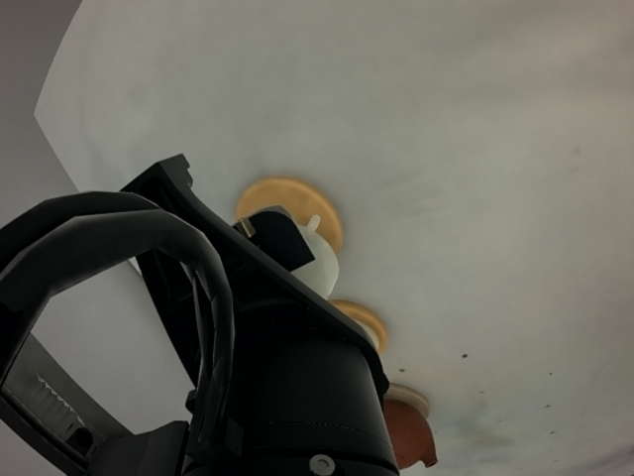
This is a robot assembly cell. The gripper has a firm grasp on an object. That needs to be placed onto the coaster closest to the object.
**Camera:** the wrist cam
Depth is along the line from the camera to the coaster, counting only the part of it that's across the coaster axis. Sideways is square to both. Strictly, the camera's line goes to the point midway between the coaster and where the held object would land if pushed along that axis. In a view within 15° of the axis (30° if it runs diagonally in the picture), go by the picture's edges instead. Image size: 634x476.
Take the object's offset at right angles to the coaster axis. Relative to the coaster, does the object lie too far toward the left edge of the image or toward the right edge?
It lies too far toward the right edge.
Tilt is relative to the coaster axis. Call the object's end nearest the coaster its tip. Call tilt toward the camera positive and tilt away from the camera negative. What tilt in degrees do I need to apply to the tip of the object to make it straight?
+2°
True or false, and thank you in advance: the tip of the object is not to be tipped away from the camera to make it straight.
True
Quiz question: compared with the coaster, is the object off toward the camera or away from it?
Away from it
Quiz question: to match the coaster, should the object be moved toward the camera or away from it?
Toward it
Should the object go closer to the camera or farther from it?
Closer
